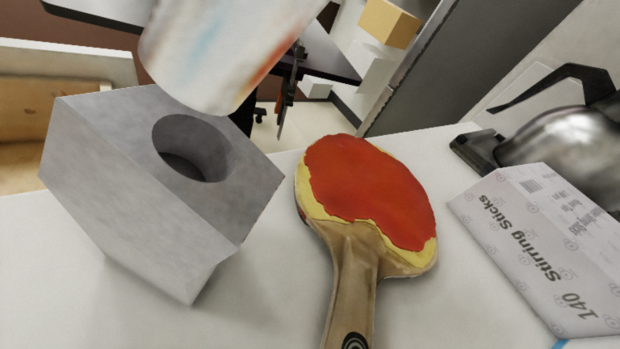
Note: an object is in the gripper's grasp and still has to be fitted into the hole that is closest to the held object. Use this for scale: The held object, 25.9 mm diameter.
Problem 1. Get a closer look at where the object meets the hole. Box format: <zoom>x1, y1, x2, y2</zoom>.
<zoom>0, 0, 290, 290</zoom>
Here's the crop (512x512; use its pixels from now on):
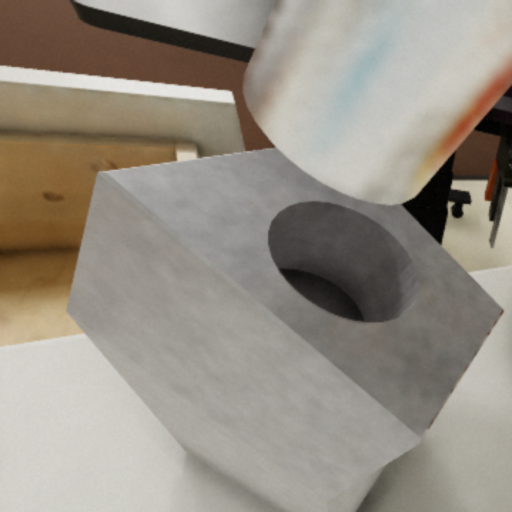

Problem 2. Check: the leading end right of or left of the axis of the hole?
Left

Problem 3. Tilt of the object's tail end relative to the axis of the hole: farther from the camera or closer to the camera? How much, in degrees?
0.1° farther

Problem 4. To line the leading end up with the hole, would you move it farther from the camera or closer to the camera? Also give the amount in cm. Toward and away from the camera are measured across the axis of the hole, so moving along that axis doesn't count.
0.0 cm
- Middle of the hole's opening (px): (353, 259)
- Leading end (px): (341, 142)
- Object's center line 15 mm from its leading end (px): (392, 64)
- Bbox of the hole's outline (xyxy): [268, 201, 418, 322]
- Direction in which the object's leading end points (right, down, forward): [-0.72, 0.51, 0.46]
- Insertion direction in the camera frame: [-0.72, 0.52, 0.47]
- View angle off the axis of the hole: 47.1°
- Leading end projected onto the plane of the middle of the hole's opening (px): (291, 220)
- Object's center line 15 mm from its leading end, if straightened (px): (391, 64)
